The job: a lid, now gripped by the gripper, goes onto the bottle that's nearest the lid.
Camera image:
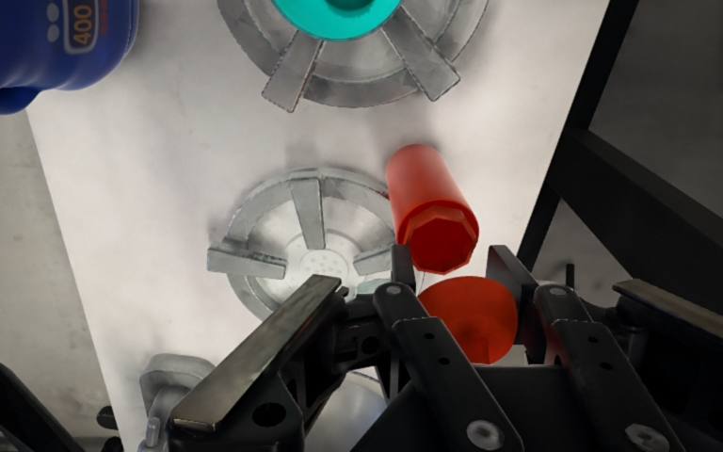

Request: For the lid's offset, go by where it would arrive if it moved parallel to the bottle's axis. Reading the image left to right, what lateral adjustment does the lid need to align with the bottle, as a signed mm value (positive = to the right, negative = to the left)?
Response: -1.7 mm

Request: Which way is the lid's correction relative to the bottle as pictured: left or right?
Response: Left

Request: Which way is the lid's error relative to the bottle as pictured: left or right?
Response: Right

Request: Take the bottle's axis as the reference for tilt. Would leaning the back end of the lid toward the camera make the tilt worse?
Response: No

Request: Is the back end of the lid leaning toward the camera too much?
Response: No

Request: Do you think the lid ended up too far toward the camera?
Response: No

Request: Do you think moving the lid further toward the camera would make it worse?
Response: No
